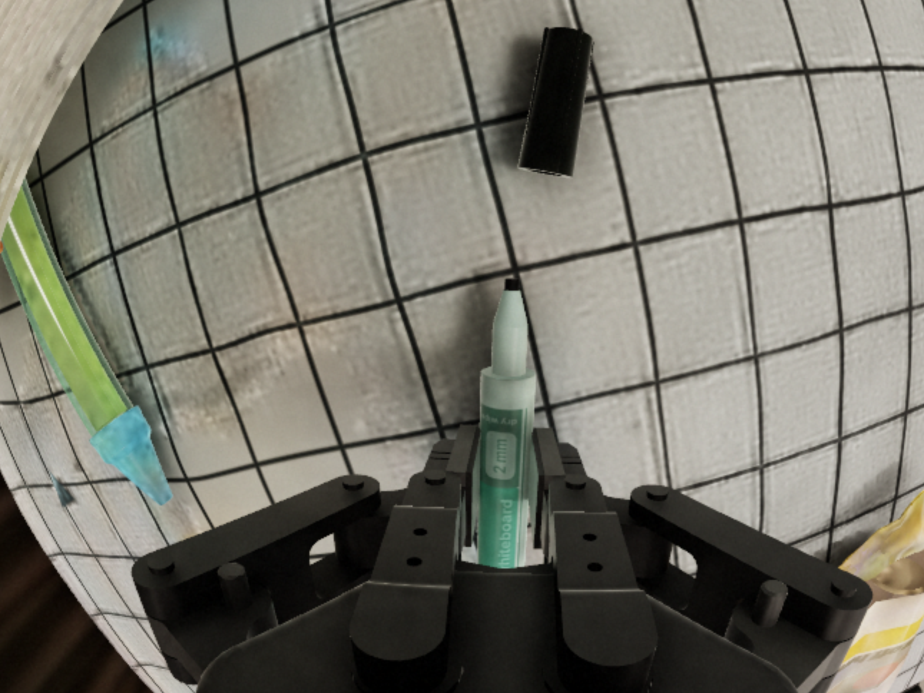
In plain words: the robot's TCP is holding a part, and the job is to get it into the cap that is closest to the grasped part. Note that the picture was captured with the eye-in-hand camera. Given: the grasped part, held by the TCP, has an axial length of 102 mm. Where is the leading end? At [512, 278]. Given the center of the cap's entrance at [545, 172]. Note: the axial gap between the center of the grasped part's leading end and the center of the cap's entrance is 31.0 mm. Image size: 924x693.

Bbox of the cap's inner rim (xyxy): [527, 169, 563, 176]
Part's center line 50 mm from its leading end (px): [505, 443]
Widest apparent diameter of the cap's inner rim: 36 px
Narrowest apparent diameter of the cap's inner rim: 2 px
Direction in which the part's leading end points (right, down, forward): [0.04, -0.99, -0.16]
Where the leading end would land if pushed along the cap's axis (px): [531, 169]
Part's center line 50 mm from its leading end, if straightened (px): [484, 436]
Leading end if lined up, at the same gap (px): [526, 280]

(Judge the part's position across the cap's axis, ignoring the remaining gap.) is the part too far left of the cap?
yes

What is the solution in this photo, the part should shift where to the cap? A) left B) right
B

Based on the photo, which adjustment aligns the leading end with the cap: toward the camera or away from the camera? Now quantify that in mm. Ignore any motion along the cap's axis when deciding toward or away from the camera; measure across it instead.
Unclear from this view: somewhere between 9.0 mm toward and 19.0 mm away. A closer look or another angle would help.

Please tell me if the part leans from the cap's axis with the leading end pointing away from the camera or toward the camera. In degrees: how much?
Away, 4°

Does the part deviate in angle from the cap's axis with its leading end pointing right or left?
Left

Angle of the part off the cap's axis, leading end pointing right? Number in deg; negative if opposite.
-8
